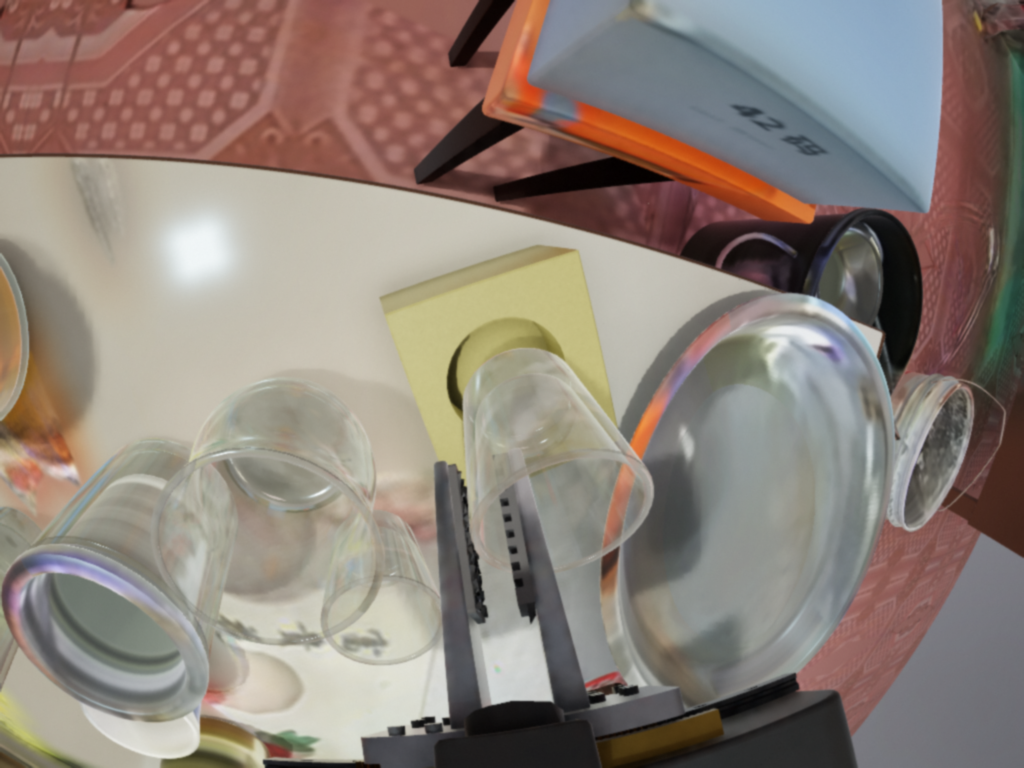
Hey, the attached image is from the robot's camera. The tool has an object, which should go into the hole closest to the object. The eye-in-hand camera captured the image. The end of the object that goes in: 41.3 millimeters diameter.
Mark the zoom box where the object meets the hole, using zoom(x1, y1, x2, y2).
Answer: zoom(390, 240, 690, 540)
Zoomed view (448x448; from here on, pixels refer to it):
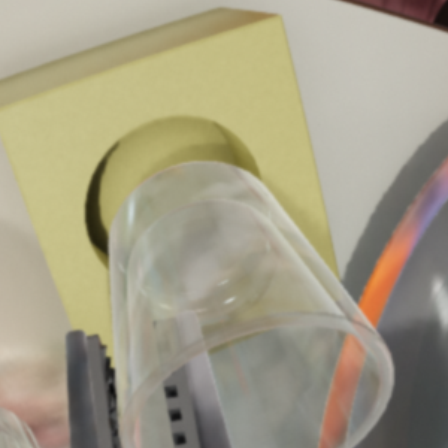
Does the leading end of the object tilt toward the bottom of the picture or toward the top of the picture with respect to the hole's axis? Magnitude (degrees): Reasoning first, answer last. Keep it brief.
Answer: Leading end at (192, 230)
50 mm back along its center line: (255, 402)
If it were straight, that would be at (285, 327)
The difference has a component of 78.8 px toward the bottom of the picture
At about 5.16 px/mm, that's 78.8 / 5.16 = 15.3 mm
Its tail end leans asin(15.3 / 50) = 18° that way, so its leading end points toward the top of the picture
Answer: Up, 18°
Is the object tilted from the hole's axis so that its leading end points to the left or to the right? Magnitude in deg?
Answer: Right, 4°
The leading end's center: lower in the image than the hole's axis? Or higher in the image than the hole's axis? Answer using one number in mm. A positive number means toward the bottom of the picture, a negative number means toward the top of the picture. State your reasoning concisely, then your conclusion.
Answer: Leading end at (192, 230), hole at (177, 207)
Gap along the axis ≈ 7.0 mm
Pushed straight in, it lands at (183, 221)
Its miss has a component of 14.4 px toward the bottom of the picture
Scale that way ≈ 4.16 px/mm
Offset = 14.4 / 4.16 = 3.5 mm
Answer: 3.5
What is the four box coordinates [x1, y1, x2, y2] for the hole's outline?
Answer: [84, 115, 262, 293]
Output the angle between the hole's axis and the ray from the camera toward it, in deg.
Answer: 24°
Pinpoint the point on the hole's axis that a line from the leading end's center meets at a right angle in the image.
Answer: (186, 216)
